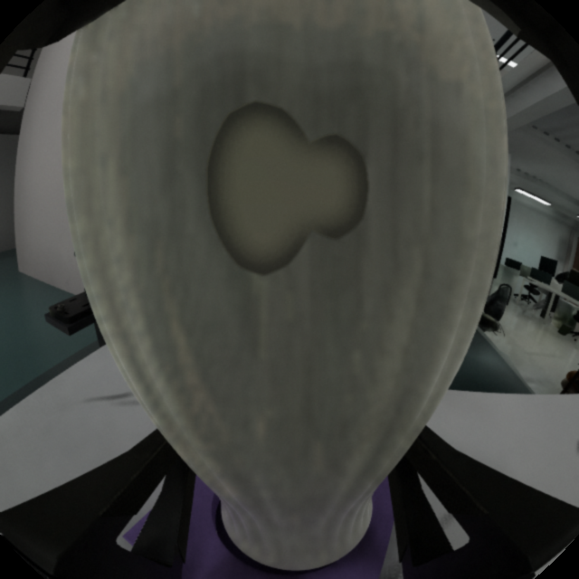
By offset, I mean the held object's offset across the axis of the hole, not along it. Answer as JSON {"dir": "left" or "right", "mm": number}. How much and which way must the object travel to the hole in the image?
{"dir": "left", "mm": 3.7}

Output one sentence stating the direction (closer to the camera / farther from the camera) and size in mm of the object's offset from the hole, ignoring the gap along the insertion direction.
The object is 1.3 mm farther from the camera.

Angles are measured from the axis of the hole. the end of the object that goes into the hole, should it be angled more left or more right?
left

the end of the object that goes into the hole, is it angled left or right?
right
